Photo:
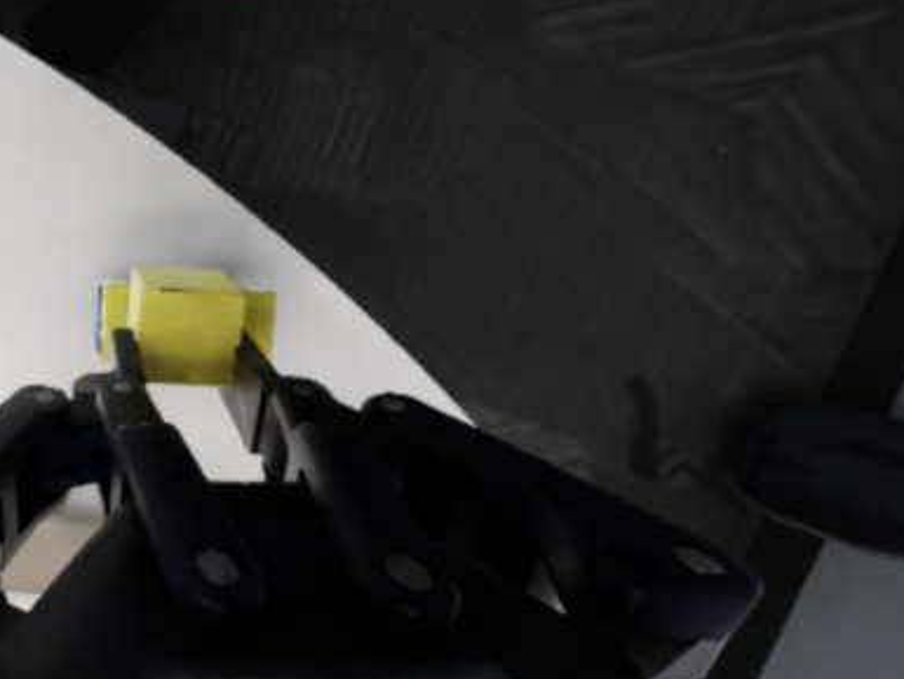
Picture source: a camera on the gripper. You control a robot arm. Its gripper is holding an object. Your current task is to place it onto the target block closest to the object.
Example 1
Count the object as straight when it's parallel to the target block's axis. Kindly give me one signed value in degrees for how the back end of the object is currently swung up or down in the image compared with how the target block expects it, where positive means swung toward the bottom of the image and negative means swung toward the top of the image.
+13°

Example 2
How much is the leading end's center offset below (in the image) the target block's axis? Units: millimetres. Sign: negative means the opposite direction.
-6.7

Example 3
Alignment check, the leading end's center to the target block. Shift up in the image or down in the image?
down

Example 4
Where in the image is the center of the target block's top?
(187, 328)

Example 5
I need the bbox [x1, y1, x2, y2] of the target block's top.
[100, 282, 277, 373]

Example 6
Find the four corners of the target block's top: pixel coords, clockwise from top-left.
(104, 282), (277, 291), (270, 373), (100, 364)

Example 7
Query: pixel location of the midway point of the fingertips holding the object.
(175, 355)

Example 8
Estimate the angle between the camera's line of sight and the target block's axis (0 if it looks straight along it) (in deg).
12°

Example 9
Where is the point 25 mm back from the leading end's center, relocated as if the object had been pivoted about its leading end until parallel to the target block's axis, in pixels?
(186, 317)
